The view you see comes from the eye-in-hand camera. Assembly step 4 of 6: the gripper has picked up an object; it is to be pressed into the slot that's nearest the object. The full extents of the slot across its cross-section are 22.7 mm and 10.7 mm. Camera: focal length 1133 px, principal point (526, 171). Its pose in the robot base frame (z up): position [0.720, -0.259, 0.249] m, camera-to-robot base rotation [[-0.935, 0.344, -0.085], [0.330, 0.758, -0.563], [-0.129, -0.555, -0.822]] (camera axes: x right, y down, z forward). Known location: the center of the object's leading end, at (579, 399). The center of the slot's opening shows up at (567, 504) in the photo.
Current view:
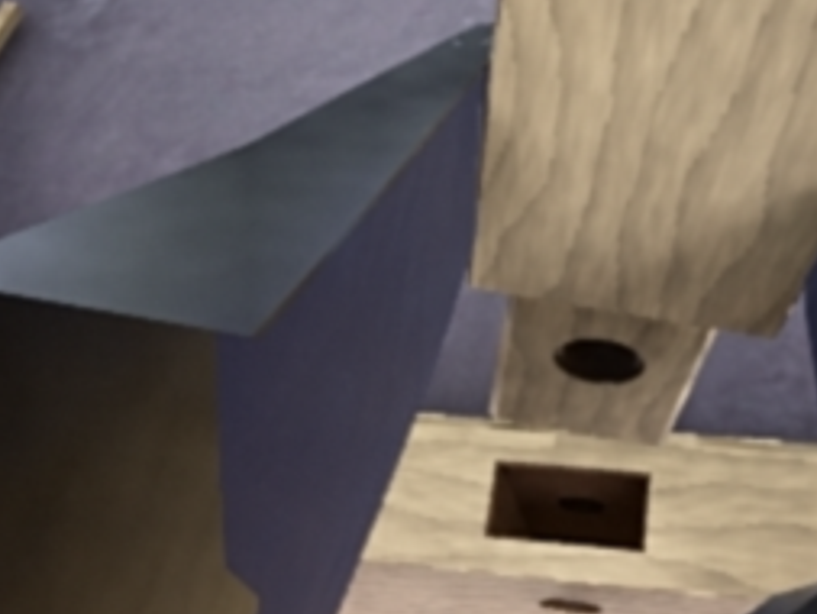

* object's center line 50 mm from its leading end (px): (654, 151)
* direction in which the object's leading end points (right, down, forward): [-0.10, 0.61, 0.79]
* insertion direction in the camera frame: [0.13, 0.55, 0.82]
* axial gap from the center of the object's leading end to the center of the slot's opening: 34.7 mm
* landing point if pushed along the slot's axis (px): (600, 489)
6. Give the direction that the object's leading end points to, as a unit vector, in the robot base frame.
[0.24, -0.01, -0.97]
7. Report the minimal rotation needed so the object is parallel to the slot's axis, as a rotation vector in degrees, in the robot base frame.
[1, 14, 0]
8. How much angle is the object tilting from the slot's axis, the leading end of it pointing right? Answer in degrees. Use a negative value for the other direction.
-14
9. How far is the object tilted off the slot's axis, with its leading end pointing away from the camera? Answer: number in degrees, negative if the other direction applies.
-1
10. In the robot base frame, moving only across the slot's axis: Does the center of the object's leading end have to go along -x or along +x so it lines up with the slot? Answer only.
+x
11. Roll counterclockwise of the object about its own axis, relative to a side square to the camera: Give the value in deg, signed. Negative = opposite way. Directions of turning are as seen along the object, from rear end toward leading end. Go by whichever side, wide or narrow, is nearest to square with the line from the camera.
+9
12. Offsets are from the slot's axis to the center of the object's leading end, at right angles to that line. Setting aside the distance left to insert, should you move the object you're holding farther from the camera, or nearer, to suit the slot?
Nearer
